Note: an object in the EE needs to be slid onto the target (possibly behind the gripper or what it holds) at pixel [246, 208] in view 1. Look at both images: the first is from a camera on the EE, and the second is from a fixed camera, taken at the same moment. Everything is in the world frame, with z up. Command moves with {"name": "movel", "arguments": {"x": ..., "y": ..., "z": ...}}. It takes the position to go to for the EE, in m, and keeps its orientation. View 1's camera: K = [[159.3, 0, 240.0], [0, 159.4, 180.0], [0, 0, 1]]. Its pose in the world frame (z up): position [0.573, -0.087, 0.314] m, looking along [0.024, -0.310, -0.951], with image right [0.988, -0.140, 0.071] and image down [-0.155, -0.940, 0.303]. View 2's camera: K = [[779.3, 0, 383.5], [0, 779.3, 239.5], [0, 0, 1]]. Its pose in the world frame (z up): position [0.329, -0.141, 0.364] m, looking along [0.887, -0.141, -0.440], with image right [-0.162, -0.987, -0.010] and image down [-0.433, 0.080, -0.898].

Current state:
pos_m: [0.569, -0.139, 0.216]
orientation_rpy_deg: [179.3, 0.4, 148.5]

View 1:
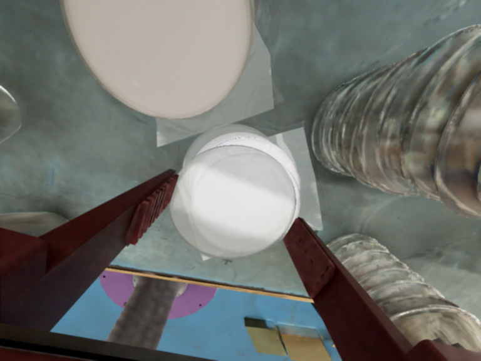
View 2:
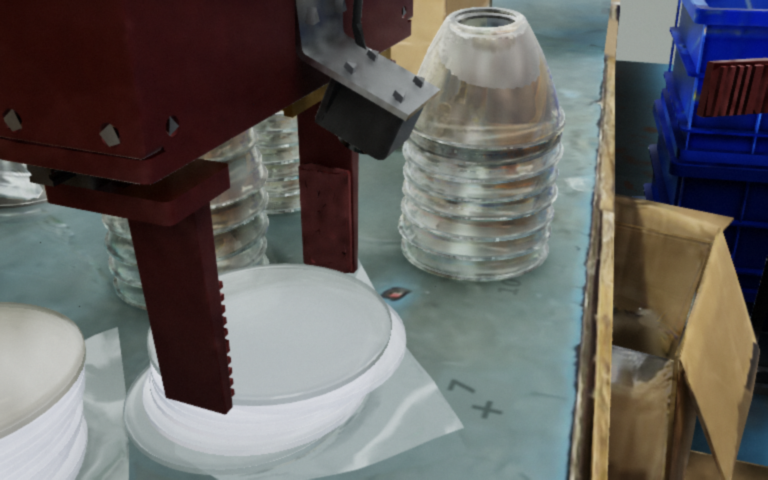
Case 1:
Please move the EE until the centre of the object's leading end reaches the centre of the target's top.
{"name": "movel", "arguments": {"x": 0.579, "y": -0.146, "z": 0.206}}

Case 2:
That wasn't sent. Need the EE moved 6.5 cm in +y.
{"name": "movel", "arguments": {"x": 0.569, "y": -0.074, "z": 0.216}}
